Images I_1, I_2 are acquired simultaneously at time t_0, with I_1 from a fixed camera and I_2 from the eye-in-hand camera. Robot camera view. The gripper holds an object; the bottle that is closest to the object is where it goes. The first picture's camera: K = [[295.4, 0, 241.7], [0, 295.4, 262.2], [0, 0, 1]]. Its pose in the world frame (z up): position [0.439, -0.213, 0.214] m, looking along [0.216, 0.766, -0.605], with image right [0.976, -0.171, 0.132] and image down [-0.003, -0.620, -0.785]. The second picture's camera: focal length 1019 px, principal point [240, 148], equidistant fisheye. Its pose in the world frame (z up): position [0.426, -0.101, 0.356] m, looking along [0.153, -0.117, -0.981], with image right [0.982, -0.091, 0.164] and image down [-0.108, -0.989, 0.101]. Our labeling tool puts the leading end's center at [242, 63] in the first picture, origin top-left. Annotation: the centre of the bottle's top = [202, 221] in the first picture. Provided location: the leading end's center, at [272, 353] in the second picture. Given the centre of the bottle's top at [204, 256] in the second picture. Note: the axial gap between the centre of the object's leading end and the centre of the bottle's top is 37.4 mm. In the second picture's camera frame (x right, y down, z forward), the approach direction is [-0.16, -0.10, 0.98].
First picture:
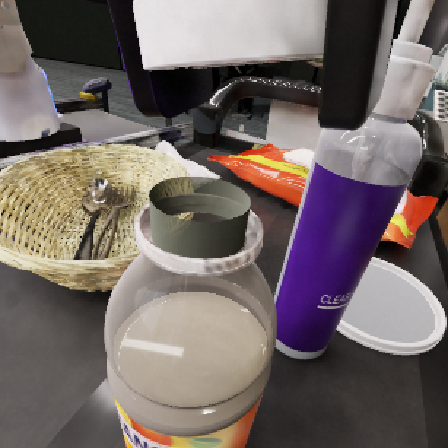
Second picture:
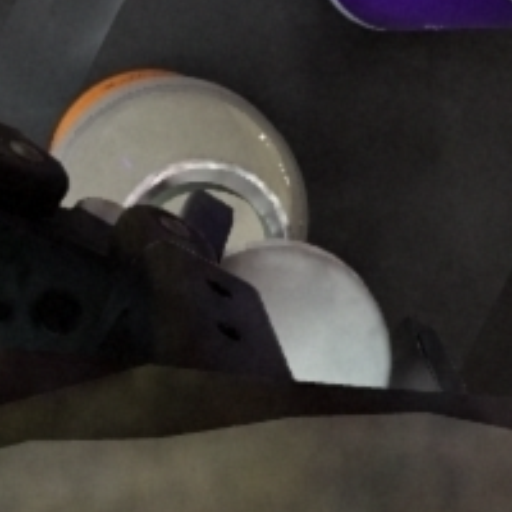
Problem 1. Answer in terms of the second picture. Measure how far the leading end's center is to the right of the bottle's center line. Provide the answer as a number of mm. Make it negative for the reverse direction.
5.5

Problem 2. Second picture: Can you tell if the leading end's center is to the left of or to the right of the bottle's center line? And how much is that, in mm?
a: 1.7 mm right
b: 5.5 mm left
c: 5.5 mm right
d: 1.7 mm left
c

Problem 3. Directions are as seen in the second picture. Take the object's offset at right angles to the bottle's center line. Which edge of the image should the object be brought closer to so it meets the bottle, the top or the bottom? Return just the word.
top

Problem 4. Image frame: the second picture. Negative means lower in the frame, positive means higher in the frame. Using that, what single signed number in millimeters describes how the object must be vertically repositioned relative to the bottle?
+7.7 mm

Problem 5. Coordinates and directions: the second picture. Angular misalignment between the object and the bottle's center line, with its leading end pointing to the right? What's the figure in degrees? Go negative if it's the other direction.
11

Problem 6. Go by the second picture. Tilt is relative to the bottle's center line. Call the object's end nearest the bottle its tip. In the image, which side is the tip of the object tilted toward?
Right

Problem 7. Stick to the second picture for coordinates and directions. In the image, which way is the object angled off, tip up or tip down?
Tip down

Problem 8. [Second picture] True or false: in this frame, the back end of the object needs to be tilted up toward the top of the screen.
False
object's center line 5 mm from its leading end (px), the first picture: [241, 28]
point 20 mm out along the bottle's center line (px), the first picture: [206, 146]
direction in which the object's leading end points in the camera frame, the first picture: [0.06, 0.83, 0.55]
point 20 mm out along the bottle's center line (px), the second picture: [220, 280]
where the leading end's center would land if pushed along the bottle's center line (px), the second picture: [233, 295]
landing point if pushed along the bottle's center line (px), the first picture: [223, 237]

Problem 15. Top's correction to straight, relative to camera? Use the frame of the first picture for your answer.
5° toward the camera.

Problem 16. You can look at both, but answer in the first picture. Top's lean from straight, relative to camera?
5° away from the camera.

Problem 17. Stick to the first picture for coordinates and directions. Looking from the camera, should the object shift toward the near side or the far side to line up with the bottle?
Far side

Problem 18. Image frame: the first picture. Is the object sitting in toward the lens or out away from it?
in

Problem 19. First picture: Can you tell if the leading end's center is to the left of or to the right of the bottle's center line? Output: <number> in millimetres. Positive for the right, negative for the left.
5.8

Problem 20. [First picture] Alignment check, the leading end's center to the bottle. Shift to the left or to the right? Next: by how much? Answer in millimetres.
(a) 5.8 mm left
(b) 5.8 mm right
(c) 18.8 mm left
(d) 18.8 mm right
a
